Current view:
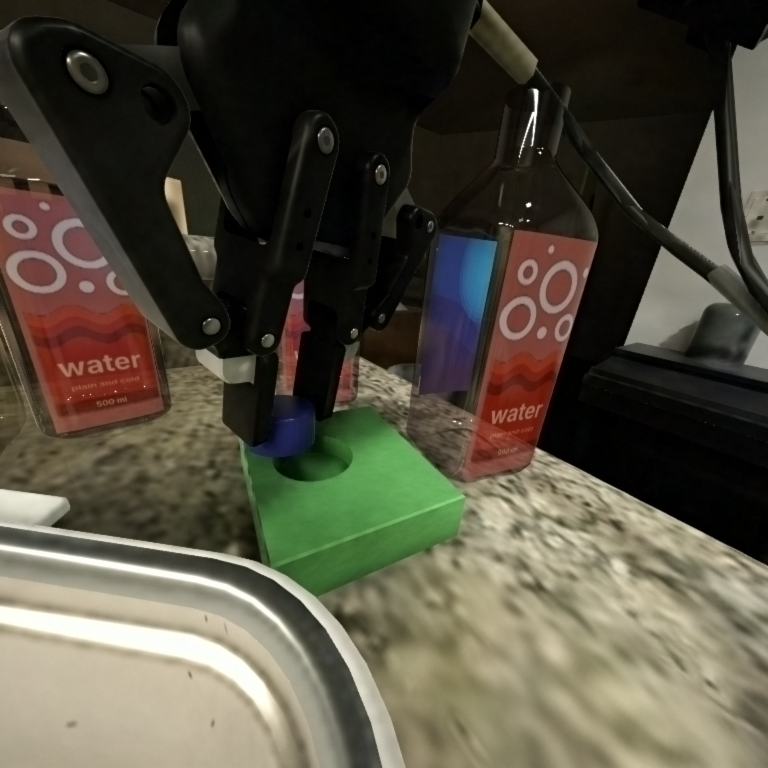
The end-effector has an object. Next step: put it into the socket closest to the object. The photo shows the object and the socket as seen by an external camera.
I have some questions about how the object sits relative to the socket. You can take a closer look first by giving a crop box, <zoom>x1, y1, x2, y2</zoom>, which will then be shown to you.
<zoom>140, 290, 370, 520</zoom>
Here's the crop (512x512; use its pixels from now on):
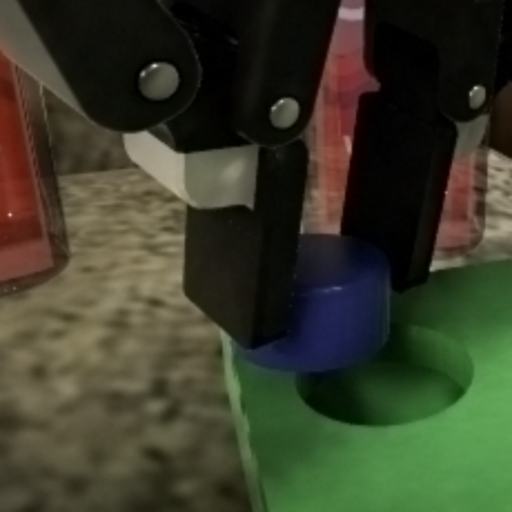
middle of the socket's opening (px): (386, 369)
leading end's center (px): (311, 332)
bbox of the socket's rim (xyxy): [294, 323, 473, 426]
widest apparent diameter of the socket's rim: 179 px
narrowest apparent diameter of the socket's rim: 101 px
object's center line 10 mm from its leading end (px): (312, 287)
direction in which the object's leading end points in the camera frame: [-0.11, 0.95, 0.30]

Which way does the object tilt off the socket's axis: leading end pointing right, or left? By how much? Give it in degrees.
2.7° left

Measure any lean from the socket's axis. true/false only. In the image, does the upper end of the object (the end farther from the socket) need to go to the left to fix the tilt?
true

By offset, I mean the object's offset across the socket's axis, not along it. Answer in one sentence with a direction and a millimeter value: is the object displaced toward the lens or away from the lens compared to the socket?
It is displaced 10.3 mm away from the lens.

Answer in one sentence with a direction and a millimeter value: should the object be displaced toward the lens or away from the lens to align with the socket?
It should be displaced 10.3 mm toward the lens.

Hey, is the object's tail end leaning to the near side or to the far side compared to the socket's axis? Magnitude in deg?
3.2° to the far side

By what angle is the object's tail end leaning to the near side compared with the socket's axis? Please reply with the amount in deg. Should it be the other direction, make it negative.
-3.2
